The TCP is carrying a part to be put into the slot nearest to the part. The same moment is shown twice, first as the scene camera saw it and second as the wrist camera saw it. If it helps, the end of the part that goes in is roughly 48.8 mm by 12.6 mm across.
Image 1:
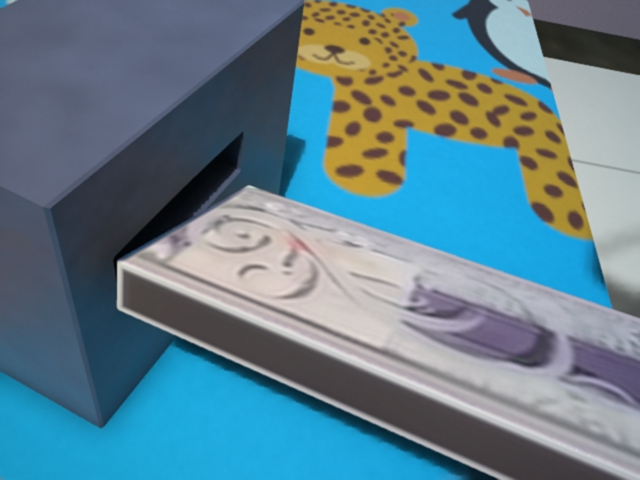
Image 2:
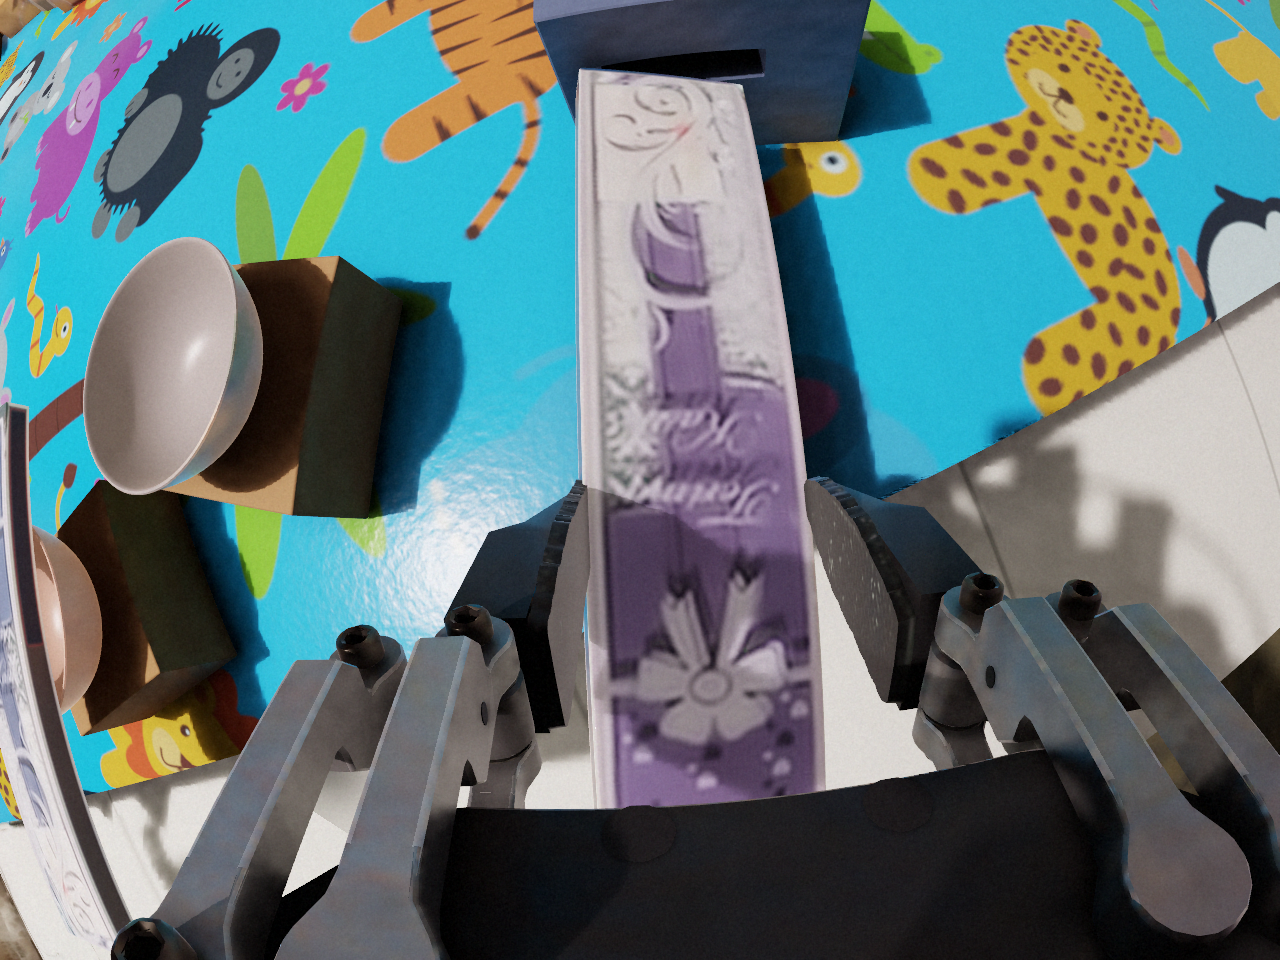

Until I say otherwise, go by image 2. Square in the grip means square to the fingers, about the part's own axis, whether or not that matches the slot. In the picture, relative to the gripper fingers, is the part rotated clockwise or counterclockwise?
It's rotated clockwise.
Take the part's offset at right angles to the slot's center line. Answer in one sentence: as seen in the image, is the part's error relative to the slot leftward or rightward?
Its error is leftward.
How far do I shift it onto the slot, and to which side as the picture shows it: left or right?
7.5 mm to the right
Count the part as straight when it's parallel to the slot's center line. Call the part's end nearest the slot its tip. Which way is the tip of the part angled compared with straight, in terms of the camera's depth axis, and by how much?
Away from the camera, 8°
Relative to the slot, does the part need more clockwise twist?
No.
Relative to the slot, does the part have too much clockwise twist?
Yes.
